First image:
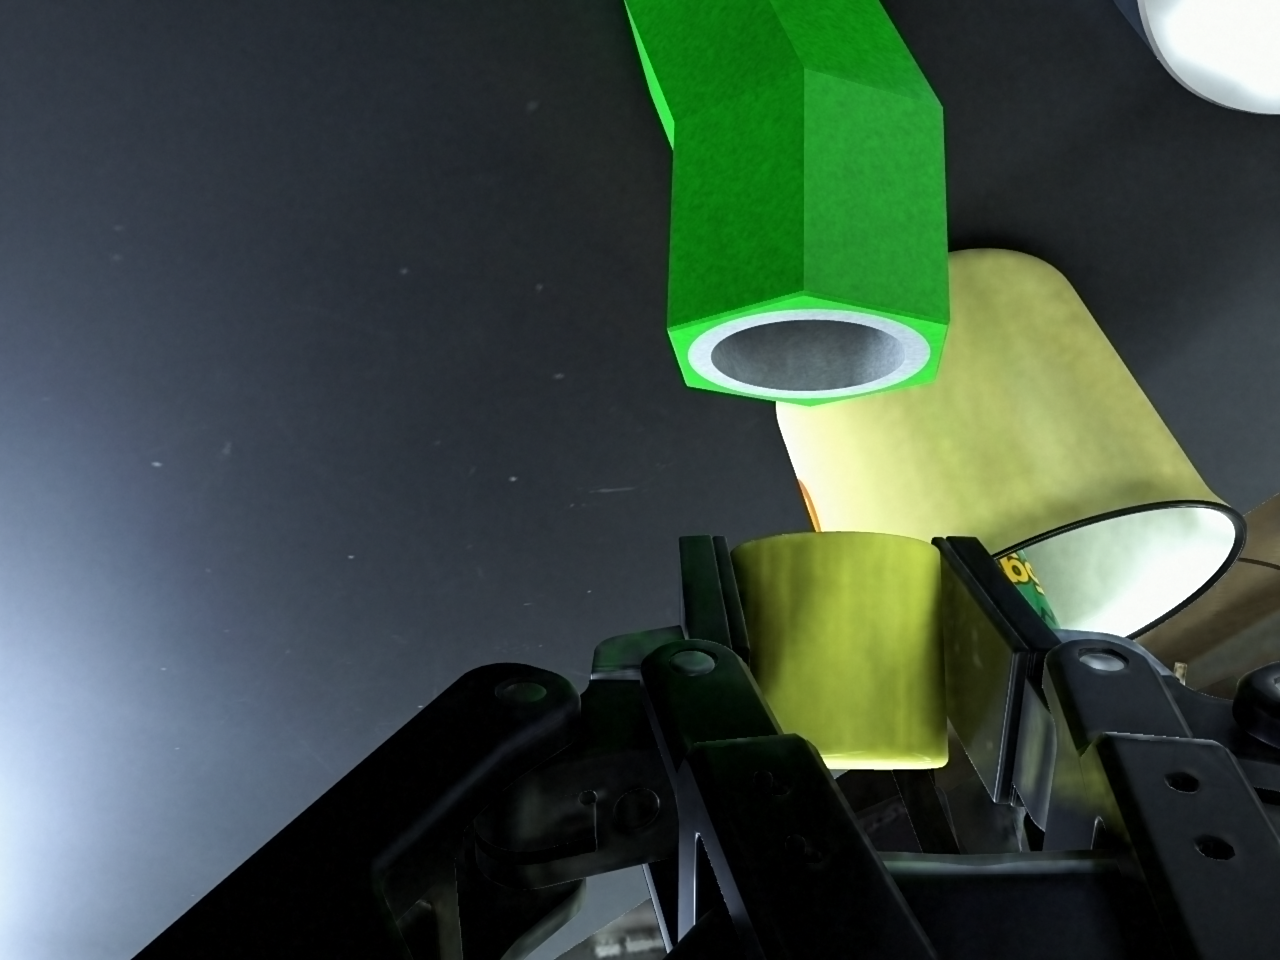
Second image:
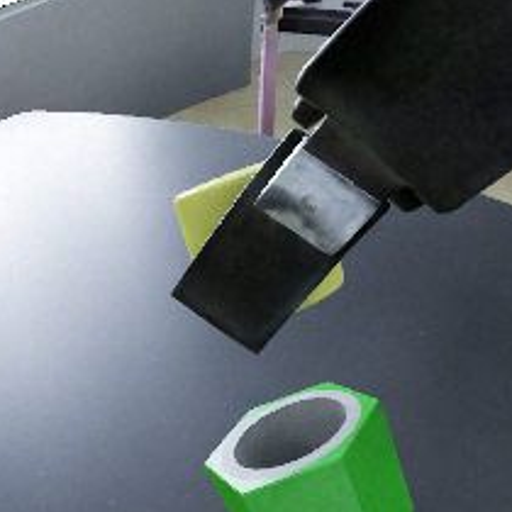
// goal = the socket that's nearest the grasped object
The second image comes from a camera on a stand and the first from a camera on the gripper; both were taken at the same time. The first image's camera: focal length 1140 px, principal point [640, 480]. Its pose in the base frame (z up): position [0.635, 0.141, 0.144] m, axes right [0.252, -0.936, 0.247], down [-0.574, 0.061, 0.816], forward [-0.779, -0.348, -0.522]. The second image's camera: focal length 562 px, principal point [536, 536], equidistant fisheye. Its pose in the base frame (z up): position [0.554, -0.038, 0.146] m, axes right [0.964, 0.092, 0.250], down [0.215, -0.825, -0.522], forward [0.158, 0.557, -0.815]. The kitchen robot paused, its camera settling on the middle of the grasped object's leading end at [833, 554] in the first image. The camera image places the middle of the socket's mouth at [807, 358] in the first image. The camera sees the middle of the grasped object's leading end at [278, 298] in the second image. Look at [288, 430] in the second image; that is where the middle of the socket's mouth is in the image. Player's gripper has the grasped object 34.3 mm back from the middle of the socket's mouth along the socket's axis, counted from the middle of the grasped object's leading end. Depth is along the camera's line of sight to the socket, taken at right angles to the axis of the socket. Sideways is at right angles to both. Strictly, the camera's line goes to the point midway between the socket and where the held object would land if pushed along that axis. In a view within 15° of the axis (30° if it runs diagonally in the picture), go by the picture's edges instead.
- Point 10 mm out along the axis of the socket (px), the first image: [807, 416]
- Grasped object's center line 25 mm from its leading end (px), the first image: [836, 730]
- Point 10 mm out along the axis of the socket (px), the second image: [275, 397]
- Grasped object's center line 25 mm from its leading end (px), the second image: [247, 192]
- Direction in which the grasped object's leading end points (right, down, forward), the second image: [0.08, 0.70, 0.71]
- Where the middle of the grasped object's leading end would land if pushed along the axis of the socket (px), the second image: [322, 426]
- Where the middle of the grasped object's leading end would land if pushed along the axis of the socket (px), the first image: [831, 336]

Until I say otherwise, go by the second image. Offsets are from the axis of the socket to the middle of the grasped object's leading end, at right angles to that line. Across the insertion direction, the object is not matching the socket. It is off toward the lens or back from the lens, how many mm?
Toward the lens, 5.2 mm.

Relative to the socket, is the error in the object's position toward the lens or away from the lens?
Toward the lens

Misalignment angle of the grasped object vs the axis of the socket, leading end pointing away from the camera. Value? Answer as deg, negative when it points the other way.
+1.0

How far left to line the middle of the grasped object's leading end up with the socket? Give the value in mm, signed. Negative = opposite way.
+8.3

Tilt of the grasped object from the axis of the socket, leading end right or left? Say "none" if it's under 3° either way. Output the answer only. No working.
none

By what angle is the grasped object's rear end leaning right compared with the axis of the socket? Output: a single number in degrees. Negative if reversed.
+0.4
